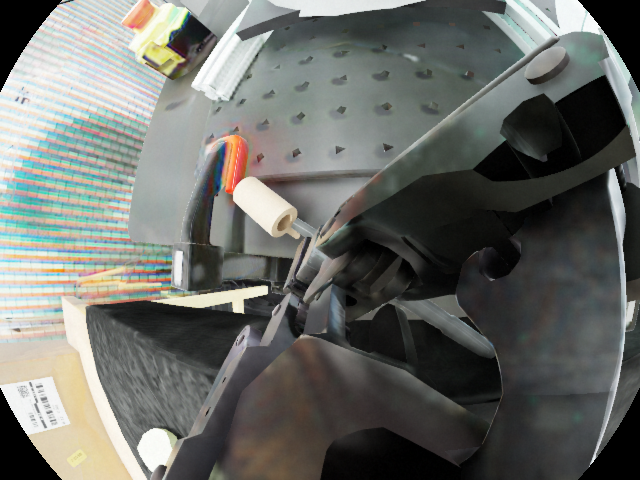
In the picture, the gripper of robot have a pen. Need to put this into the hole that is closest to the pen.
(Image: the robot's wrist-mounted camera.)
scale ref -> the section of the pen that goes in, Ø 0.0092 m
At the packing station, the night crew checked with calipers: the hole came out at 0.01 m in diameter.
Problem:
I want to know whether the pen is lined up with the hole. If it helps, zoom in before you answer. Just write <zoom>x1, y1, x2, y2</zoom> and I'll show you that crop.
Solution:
<zoom>240, 200, 340, 300</zoom>
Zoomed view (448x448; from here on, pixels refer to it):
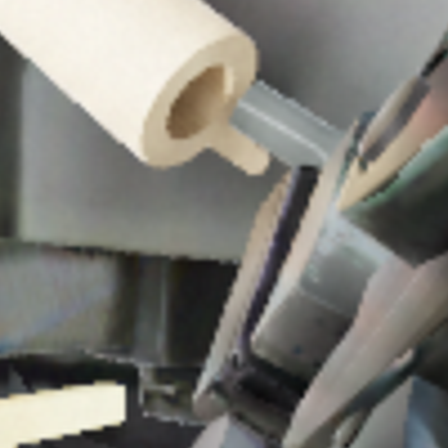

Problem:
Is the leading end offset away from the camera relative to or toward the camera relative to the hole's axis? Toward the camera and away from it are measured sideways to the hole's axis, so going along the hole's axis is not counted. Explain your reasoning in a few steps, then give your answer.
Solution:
Leading end at (245, 103), hole at (200, 102)
Gap along the axis ≈ 3.1 mm
Pushed straight in, it lands at (225, 88)
Its miss has a component of 10.4 px away from the camera
Scale that way ≈ 4.23 px/mm
Offset = 10.4 / 4.23 = 2.5 mm
Answer: Away

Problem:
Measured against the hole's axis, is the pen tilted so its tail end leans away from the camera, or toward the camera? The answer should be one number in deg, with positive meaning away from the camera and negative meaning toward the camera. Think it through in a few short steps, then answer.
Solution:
If it were straight, the pen would be seen about 64° from end-on
It's seen about 76° from end-on
Its tail end leans 76 - 64 = 12° away from the camera, so its leading end points toward the camera
Answer: +12

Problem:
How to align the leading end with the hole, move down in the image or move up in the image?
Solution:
Down

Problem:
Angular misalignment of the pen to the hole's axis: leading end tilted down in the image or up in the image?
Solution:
Down

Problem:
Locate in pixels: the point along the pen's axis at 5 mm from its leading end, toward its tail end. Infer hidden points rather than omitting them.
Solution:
(282, 128)

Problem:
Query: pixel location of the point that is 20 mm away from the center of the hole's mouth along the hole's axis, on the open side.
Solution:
(333, 212)

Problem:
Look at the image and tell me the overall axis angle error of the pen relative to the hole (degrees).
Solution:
13
